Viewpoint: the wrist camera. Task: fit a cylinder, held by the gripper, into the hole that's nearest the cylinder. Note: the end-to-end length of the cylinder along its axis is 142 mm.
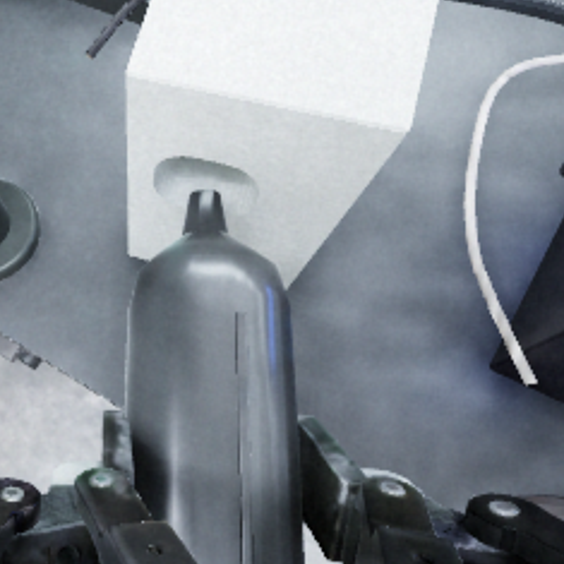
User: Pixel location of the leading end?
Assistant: (204, 196)
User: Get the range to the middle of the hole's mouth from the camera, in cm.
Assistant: 18.8 cm
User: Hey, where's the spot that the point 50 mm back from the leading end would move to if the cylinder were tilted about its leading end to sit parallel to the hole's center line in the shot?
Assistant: (159, 347)
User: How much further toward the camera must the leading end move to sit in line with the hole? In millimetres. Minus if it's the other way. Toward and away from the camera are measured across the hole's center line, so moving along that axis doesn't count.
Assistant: -0.4
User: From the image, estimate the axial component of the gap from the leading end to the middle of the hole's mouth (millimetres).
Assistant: 2.7 mm
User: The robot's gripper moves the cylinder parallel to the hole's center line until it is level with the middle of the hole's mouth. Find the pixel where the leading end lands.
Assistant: (206, 188)
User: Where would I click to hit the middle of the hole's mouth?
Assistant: (204, 188)
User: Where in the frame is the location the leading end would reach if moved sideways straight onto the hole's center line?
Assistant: (201, 196)
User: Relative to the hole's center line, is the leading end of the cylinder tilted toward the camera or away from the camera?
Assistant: Toward
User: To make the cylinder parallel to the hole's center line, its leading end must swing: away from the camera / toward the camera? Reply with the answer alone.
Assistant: Away
